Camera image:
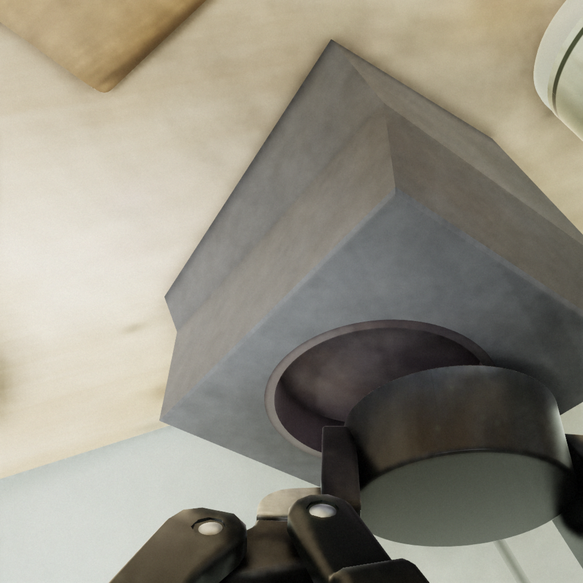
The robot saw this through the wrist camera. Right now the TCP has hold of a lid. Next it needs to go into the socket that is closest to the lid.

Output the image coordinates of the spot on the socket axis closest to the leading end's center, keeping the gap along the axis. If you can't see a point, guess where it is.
(382, 421)

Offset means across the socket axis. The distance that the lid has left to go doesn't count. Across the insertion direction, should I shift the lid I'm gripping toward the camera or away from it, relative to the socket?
I should shift it toward the camera.

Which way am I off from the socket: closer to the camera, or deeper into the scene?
Deeper into the scene.

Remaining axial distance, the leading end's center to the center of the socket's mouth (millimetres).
5.8 mm

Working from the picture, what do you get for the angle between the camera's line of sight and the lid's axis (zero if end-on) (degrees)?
60

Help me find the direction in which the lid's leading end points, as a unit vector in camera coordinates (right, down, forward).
[0.00, -0.75, 0.66]

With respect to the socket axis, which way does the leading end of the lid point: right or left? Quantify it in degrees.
1° left

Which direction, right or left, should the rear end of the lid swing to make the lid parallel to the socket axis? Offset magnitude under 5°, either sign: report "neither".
neither

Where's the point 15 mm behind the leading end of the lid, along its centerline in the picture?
(457, 484)

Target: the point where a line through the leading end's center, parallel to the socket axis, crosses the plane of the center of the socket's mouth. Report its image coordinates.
(444, 405)

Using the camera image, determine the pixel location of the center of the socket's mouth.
(380, 401)

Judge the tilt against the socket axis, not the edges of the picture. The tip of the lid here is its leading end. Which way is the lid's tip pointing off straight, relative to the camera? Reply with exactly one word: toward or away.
toward

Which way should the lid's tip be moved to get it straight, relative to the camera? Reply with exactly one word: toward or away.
away

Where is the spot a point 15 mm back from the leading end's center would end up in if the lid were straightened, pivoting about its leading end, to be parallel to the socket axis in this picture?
(457, 481)
